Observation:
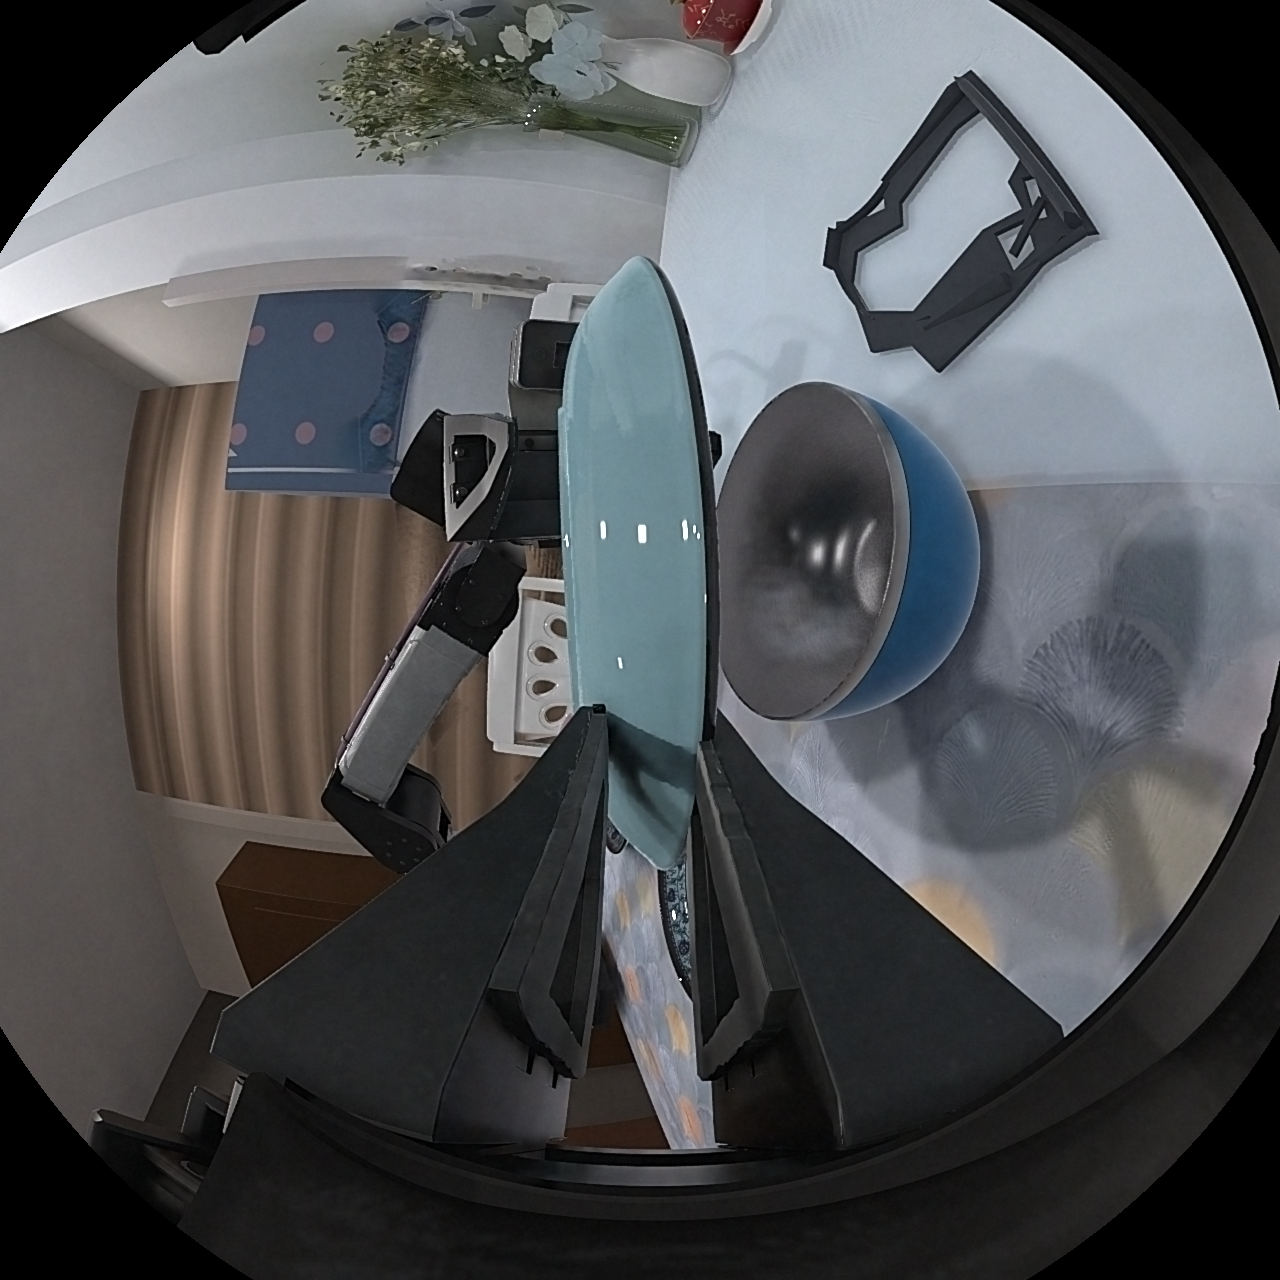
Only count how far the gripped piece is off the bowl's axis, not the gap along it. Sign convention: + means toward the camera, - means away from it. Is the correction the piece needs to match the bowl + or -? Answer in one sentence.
The correction is -.

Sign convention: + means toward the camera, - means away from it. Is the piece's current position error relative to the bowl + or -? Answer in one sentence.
The error is +.

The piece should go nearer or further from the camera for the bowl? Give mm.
Further, 5.9 mm.

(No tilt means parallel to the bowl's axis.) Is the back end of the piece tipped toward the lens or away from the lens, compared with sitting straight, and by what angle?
Away from the lens, 6.4°

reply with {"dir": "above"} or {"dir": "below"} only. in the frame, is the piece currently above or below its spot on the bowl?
{"dir": "below"}

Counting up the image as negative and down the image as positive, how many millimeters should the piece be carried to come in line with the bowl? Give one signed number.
-11.8 mm

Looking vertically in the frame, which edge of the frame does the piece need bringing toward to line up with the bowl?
The top edge

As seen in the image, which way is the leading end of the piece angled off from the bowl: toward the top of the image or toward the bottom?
top
